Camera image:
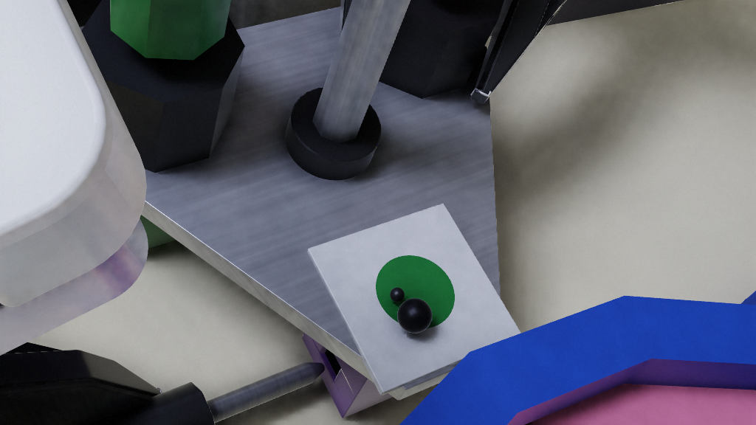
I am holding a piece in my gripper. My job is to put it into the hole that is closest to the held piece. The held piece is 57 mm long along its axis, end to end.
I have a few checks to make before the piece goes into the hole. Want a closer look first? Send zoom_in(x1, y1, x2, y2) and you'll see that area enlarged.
zoom_in(200, 265, 360, 425)
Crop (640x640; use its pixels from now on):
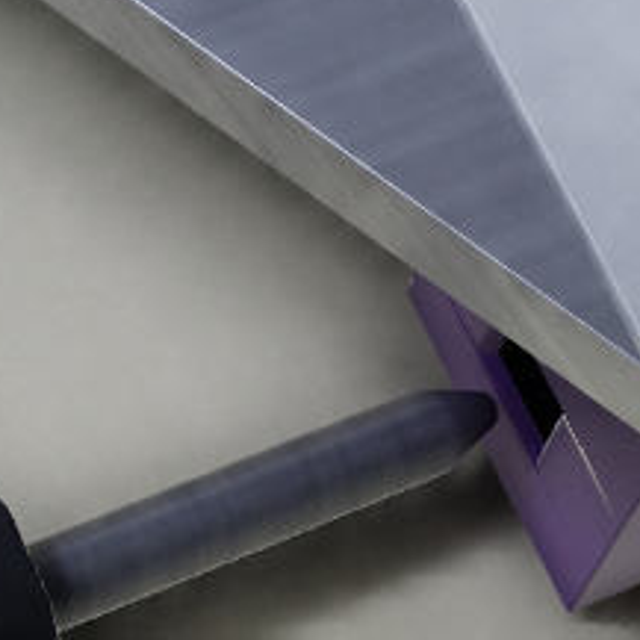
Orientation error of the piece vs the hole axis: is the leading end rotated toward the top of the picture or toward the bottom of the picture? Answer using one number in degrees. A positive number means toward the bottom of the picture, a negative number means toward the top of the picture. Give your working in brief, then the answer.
Leading end at x=492, y=406
20 mm back along its center line: x=173, y=535
If it were straight, that would be at x=171, y=531
The difference has a component of 4.9 px toward the bottom of the picture
At about 18.4 px/mm, that's 4.9 / 18.4 = 0.3 mm
Its back end leans asin(0.3 / 20) = 1° that way, so its leading end points toward the top of the picture
Answer: -1
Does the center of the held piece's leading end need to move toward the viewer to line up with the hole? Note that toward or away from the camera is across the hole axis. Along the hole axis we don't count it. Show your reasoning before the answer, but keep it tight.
Leading end at x=492, y=406, hole at x=523, y=381
Gap along the axis ≈ 1.6 mm
Pushed straight in, it lands at x=516, y=396
Its miss has a component of 11.6 px away from the viewer
Scale that way ≈ 6.17 px/mm
Offset = 11.6 / 6.17 = 1.9 mm
Answer: Yes
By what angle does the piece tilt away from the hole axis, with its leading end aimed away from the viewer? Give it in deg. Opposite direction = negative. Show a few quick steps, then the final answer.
Leading end at x=492, y=406
20 mm back along its center line: x=173, y=535
If it were straight, that would be at x=171, y=531
The difference has a component of 0.4 px toward the viewer
At about 4.89 px/mm, that's 0.4 / 4.89 = 0.1 mm
Its back end leans asin(0.1 / 20) = 0° that way
Answer: 0
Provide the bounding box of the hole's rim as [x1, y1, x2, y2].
[489, 311, 559, 450]
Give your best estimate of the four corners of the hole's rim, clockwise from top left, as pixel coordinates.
x=510, y=311, x=559, y=404, x=536, y=450, x=489, y=358
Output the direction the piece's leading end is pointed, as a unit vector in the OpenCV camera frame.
[0.85, -0.29, 0.44]
